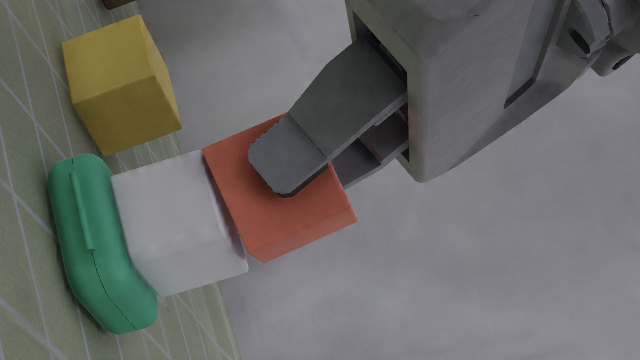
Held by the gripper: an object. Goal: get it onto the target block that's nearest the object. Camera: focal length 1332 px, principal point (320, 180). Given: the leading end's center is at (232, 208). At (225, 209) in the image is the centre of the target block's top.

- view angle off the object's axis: 86 deg
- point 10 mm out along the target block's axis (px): (255, 198)
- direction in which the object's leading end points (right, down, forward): [-0.90, 0.43, 0.00]
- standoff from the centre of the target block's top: 1.9 mm
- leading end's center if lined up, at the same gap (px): (231, 207)
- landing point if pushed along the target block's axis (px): (226, 210)
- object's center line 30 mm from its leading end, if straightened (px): (322, 175)
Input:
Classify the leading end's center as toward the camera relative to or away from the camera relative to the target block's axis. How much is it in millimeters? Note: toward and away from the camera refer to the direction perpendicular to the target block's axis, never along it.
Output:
Can't tell exactly from this view: somewhere between 4.0 mm toward and 8.0 mm away. I'd look again from closer, or from another side.
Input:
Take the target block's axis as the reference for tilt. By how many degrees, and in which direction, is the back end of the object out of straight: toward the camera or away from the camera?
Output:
2°, away from the camera
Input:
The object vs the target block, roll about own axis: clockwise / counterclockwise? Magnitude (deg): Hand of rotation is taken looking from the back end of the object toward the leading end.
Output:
counterclockwise, 18 deg
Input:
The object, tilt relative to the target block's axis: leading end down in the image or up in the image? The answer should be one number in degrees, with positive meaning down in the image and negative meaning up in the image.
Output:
5
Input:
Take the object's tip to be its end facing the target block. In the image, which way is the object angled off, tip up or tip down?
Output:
Tip down
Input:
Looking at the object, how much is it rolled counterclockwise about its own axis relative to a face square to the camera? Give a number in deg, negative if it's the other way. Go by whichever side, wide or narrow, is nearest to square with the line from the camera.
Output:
-11
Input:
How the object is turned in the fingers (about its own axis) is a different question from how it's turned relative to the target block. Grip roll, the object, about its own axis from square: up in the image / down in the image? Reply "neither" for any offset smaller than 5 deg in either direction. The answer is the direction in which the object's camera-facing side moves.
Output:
neither
